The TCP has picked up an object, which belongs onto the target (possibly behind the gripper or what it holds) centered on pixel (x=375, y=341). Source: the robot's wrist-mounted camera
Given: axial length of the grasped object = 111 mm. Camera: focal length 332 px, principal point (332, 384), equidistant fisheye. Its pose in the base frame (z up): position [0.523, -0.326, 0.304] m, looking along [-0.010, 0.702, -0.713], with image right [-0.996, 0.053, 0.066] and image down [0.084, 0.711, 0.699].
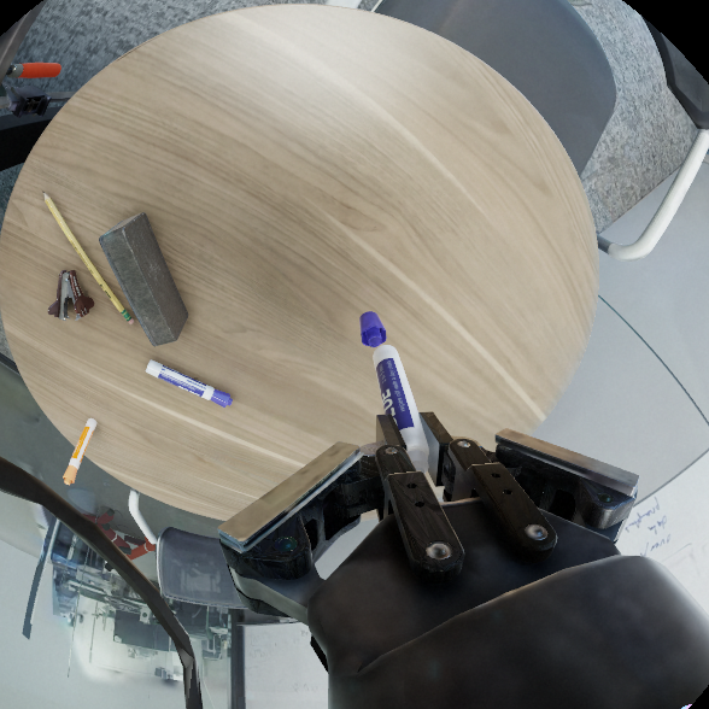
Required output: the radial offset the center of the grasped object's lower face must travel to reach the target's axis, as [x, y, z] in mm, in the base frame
[4.6, -1.0, 0.0]
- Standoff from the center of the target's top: 14.6 mm
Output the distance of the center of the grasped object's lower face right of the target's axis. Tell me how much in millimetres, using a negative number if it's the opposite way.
4.2
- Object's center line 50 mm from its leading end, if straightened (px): (400, 411)
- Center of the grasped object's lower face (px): (385, 355)
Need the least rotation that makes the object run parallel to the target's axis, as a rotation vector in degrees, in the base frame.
[-9, -2, 0]
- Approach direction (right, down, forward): [-0.07, -0.70, 0.71]
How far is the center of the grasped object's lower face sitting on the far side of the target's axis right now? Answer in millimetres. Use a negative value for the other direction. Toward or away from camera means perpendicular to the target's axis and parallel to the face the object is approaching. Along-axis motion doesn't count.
2.1
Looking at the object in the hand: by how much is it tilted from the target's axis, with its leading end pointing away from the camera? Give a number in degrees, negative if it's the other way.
9
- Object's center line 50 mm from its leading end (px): (398, 401)
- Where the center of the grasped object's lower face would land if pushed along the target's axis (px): (381, 342)
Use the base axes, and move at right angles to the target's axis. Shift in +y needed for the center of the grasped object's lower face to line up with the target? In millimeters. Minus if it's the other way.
-1.0
